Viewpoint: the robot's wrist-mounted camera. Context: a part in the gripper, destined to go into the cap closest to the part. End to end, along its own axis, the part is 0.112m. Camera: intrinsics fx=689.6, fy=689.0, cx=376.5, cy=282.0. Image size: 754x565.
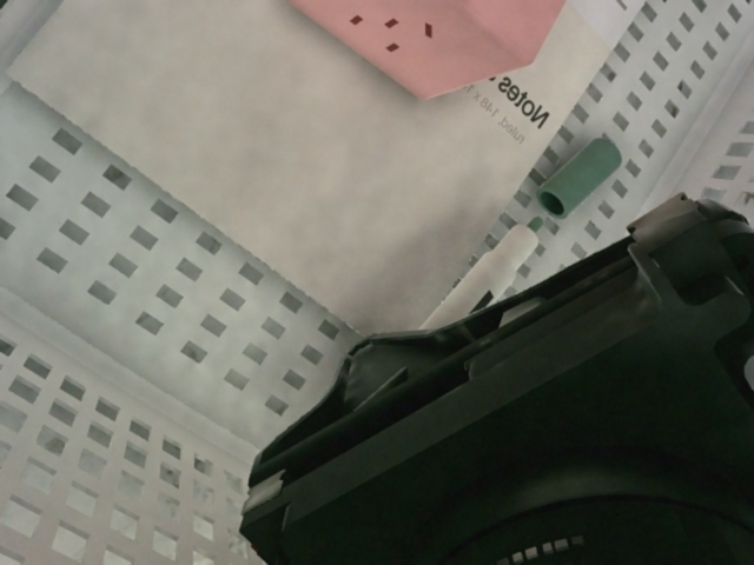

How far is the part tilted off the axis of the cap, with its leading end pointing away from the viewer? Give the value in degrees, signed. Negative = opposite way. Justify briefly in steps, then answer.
If it were straight, the part would be seen about 61° from end-on
It's seen about 56° from end-on
Its rear end leans 61 - 56 = 5° toward the viewer, so its leading end points away from the viewer
Final answer: +5
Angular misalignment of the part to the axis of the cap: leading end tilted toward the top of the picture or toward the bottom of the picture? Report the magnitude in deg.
Up, 5°
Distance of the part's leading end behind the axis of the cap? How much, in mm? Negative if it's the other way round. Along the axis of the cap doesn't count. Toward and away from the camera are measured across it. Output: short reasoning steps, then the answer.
Leading end at [540, 219], cap at [552, 203]
Gap along the axis ≈ 11.9 mm
Pushed straight in, it lands at [563, 197]
Its miss has a component of 12.6 px toward the viewer
Scale that way ≈ 1.56 px/mm
Offset = 12.6 / 1.56 = 8.1 mm
Final answer: -8.1
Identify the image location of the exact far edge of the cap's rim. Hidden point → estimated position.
[546, 208]
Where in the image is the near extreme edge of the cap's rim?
[557, 198]
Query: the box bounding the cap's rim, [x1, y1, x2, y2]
[540, 191, 564, 215]
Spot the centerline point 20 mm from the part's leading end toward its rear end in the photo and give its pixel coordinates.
[505, 259]
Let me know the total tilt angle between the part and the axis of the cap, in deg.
8°
